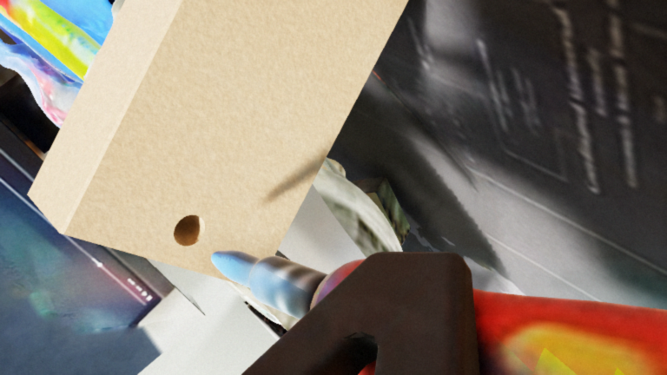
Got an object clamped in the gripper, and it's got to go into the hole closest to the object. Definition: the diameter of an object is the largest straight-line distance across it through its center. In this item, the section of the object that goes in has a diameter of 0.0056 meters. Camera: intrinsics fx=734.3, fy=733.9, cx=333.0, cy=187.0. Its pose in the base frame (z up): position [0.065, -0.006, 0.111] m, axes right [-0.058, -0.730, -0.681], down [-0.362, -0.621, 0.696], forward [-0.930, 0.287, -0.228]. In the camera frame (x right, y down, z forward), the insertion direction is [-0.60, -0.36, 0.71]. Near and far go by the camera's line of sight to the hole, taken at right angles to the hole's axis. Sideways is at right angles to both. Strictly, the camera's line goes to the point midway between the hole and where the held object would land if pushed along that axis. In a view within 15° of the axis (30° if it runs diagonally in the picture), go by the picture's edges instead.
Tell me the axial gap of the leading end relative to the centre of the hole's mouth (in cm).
0.58

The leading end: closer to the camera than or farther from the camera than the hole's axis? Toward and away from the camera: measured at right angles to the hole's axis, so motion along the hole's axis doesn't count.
farther

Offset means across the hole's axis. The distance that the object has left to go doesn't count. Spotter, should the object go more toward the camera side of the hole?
Yes

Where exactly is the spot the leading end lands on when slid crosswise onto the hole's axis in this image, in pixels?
x=204, y=243

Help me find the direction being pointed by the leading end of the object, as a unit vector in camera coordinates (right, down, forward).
[-0.70, -0.17, 0.70]

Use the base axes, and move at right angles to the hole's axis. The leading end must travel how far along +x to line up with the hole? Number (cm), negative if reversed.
0.34

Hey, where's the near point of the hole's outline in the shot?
x=178, y=221

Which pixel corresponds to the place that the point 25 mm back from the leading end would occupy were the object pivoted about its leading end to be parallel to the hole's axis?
x=290, y=322

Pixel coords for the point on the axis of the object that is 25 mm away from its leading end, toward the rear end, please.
x=304, y=293

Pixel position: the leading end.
x=214, y=256

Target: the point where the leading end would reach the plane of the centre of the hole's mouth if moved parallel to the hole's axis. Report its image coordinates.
x=199, y=243

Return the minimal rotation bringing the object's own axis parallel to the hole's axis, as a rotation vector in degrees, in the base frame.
[-10, -6, -4]

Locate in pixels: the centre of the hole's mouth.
x=189, y=230

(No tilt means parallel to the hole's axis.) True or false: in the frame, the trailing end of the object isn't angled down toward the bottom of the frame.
True

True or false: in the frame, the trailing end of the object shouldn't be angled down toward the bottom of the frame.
False

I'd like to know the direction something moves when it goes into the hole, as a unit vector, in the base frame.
[-0.50, 0.87, 0.00]

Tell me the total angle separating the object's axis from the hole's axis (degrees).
12
